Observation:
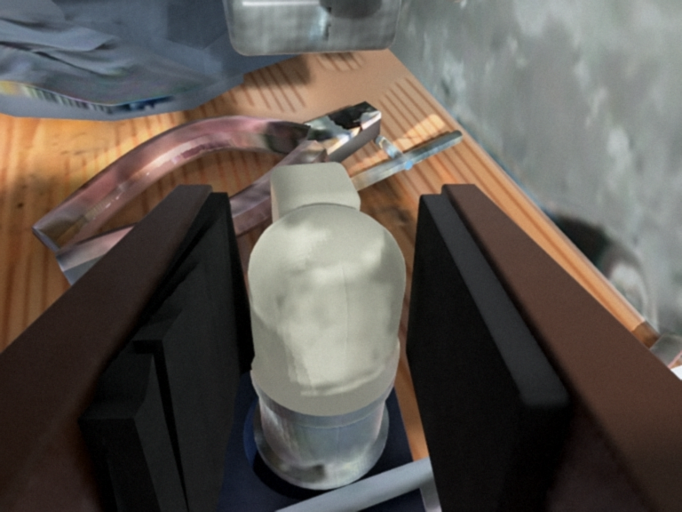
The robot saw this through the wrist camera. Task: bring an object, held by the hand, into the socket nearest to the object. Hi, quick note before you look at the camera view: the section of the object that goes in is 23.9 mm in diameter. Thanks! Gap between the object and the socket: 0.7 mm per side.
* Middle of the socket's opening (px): (309, 429)
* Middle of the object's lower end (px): (321, 422)
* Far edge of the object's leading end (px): (323, 368)
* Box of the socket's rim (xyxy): [243, 369, 374, 500]
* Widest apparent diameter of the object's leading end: 134 px
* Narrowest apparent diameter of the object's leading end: 121 px
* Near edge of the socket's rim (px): (305, 500)
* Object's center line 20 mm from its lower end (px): (324, 350)
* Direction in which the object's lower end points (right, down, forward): [-0.05, 0.78, 0.63]
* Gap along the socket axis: 8 mm
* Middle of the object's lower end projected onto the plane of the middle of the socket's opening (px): (320, 437)
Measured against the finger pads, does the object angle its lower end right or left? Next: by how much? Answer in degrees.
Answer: 2 deg left
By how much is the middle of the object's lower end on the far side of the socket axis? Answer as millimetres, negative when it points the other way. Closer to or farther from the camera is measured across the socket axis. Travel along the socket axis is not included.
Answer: -2
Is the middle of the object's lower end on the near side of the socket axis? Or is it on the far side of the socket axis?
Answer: Near side
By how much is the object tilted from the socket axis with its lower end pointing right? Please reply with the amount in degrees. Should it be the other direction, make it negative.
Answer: 1
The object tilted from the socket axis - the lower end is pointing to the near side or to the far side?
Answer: Near side
